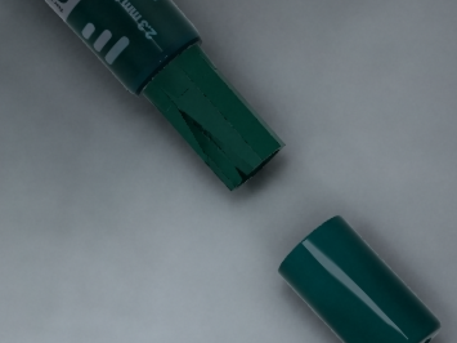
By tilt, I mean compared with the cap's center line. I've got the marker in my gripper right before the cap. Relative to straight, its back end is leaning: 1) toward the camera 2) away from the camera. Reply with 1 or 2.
1

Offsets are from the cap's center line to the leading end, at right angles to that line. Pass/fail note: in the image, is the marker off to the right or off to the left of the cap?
Off to the right

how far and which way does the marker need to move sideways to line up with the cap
3.0 mm left

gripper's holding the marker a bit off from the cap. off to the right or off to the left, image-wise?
to the right

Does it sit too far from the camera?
Yes.

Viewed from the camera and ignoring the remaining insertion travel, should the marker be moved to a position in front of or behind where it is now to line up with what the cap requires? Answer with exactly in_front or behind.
in_front

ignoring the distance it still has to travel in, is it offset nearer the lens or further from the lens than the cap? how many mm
further from the lens, 3.6 mm
